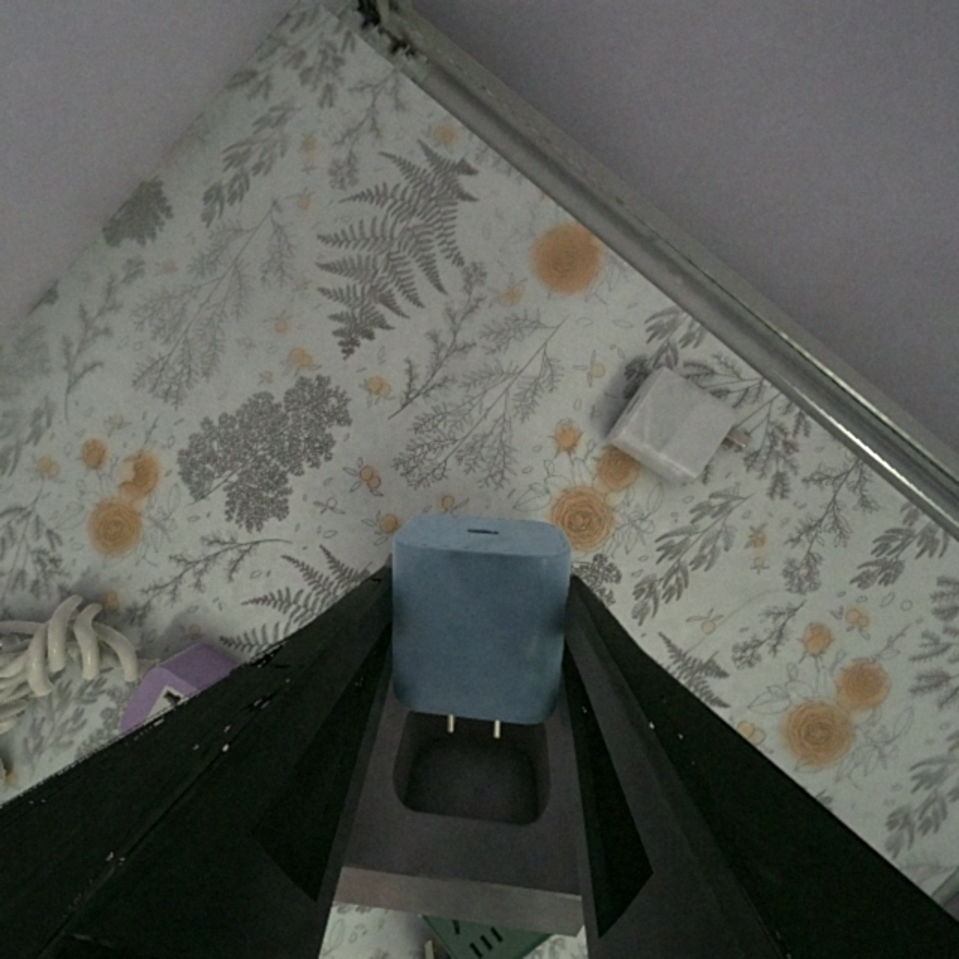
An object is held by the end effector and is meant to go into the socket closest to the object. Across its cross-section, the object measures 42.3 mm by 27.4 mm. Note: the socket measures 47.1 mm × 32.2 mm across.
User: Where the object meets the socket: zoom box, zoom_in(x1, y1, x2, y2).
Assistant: zoom_in(220, 369, 810, 959)
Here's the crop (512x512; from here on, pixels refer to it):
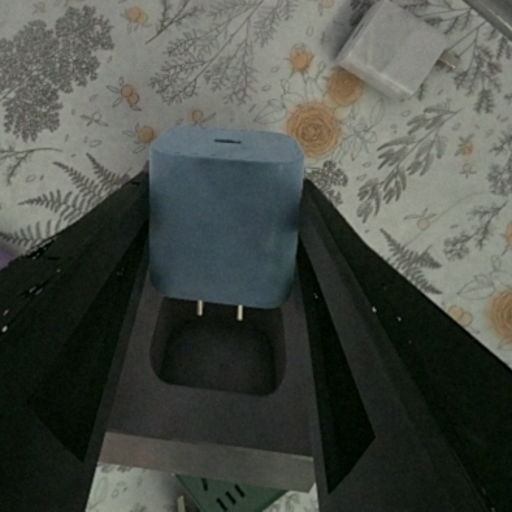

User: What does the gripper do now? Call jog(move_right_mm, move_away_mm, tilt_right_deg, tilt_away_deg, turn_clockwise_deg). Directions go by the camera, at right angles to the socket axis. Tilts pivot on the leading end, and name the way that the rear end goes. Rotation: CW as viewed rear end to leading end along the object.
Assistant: jog(0.0, 2.8, -1, -18, -1)

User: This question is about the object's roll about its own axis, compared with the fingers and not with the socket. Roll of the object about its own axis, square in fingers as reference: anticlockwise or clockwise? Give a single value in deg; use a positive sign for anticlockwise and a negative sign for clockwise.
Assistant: -1.3

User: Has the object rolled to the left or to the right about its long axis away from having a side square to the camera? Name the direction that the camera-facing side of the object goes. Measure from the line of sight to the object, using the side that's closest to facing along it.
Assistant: left
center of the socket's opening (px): (219, 330)
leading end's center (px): (220, 310)
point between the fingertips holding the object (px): (226, 190)
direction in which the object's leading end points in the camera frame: [-0.04, 0.98, 0.17]
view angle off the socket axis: 23.4°
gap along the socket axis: 19.0 mm
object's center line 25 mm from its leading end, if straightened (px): (221, 263)
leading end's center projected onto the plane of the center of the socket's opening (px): (219, 339)
